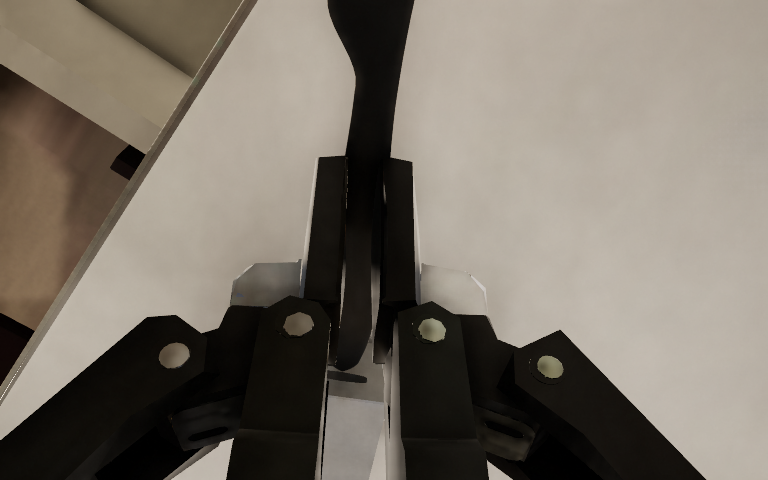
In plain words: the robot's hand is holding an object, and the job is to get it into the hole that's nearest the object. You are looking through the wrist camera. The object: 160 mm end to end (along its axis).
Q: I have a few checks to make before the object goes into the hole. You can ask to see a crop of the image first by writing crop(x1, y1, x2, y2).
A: crop(230, 180, 450, 400)
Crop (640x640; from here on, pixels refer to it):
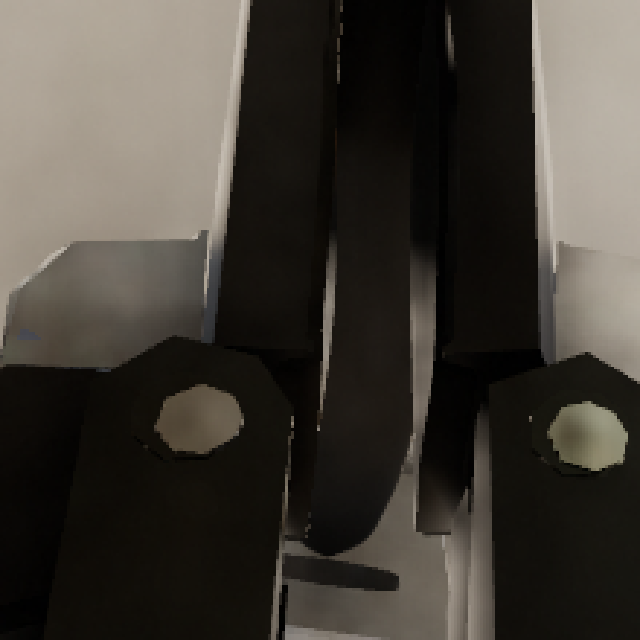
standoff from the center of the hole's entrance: 1.7 mm
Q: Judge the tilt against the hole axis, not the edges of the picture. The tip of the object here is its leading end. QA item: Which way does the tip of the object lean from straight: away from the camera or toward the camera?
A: The tip leans 23.4° away from the camera.
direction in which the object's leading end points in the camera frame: [-0.10, 0.70, 0.70]
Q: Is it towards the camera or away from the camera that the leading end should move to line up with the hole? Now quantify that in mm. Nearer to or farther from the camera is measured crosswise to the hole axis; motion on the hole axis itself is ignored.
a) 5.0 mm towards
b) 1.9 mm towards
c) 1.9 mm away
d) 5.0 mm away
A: b
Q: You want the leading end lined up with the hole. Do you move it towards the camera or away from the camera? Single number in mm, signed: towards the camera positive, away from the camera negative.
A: 1.9
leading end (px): (328, 545)
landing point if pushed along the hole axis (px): (325, 560)
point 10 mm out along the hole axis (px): (343, 480)
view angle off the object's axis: 34.9 deg
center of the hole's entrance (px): (323, 571)
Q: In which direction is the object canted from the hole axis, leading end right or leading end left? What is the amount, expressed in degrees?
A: right, 3.8 deg
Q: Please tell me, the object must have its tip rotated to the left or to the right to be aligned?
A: To the left.
